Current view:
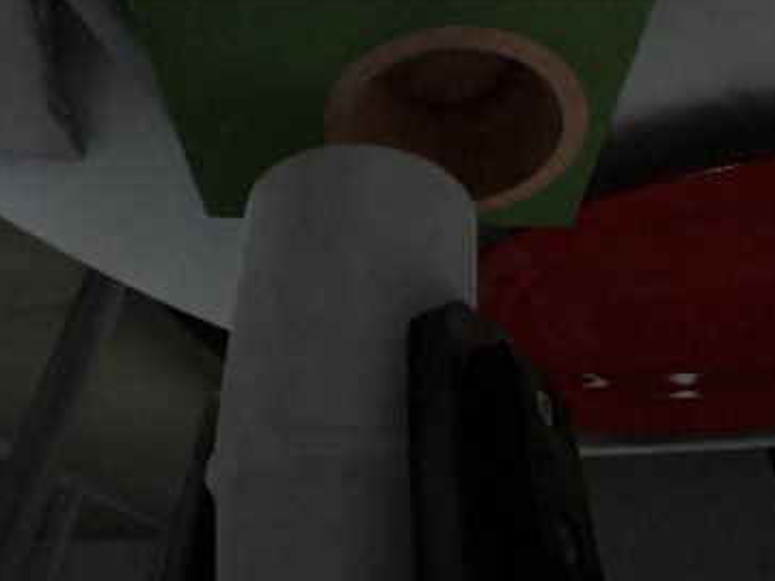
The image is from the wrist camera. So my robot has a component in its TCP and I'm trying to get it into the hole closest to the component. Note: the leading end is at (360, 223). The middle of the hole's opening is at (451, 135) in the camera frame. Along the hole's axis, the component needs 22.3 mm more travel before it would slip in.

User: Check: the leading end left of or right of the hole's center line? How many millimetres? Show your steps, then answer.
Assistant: Leading end at (360, 223), hole at (451, 135)
Gap along the axis ≈ 22.3 mm
Pushed straight in, it lands at (367, 143)
Its miss has a component of 84.5 px left
Scale that way ≈ 4.53 px/mm
Offset = 84.5 / 4.53 = 18.7 mm
Final answer: left, 18.7 mm

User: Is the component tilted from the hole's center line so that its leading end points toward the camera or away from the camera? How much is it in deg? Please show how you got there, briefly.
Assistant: If it were straight, the component would be seen about 53° from end-on
It's seen about 53° from end-on
Its tail end leans 53 - 53 = 0°
Final answer: 0 degrees

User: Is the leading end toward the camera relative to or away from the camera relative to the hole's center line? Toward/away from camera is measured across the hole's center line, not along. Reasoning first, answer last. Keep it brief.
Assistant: Leading end at (360, 223), hole at (451, 135)
Gap along the axis ≈ 22.3 mm
Pushed straight in, it lands at (367, 143)
Its miss has a component of 9.2 px away from the camera
Scale that way ≈ 3.19 px/mm
Offset = 9.2 / 3.19 = 2.9 mm
Final answer: away
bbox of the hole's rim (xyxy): [345, 47, 562, 202]
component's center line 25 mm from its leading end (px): (353, 339)
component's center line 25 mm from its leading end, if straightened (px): (351, 339)
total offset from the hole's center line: 18.9 mm
